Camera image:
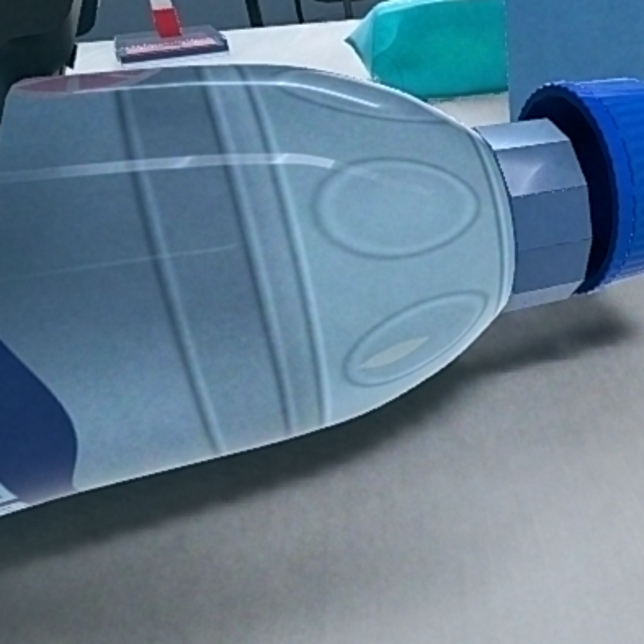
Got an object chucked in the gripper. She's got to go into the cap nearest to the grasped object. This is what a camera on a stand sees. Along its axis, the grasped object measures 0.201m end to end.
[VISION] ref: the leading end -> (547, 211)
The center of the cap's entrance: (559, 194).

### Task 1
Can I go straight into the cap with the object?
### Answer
No. Swing the object's back end 2° toward the bottom of the picture and 3° toward the viewer, pivoting on its leading end. Shift the object 2.8 mm toward the top of the picture and 1.0 mm toward the viewer. Then push it straight in.
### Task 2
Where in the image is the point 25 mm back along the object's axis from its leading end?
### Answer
(429, 231)
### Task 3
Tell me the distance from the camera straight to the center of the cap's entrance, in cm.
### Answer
14.4 cm
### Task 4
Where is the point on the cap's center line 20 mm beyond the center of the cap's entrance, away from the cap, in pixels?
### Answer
(468, 212)
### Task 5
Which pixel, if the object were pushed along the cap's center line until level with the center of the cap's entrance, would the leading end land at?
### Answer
(559, 209)
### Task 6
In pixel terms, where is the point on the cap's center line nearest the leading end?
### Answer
(547, 196)
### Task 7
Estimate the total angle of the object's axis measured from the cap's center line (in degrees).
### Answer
3
